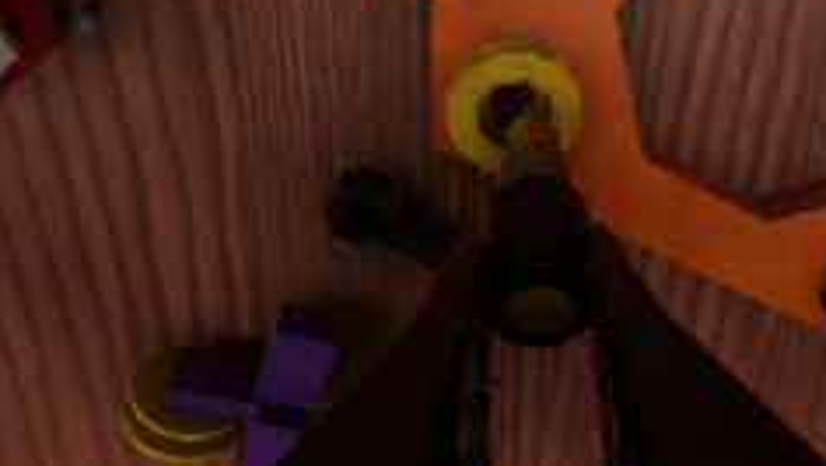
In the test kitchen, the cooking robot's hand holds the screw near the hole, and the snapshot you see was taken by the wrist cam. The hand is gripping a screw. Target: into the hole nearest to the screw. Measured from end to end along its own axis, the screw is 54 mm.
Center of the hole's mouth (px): [515, 115]
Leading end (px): [533, 128]
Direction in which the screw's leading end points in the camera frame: [-0.02, -0.58, 0.82]
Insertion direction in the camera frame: [-0.10, -0.41, 0.91]
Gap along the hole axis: 12.7 mm
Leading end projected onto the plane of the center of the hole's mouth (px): [527, 105]
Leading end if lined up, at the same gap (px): [519, 139]

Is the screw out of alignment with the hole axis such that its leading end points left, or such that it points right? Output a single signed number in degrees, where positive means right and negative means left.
7

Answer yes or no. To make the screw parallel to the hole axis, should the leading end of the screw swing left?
Yes

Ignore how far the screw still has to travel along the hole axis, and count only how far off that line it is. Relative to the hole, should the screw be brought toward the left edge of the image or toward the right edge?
It should be brought toward the left edge.

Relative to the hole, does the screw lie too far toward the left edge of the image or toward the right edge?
It lies too far toward the right edge.

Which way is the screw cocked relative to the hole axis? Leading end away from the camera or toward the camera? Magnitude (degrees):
Toward, 10°

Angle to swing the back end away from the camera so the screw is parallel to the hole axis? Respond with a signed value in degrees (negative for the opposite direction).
-10

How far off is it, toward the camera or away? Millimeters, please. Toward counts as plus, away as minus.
+2.1 mm

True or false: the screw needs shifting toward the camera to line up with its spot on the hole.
False
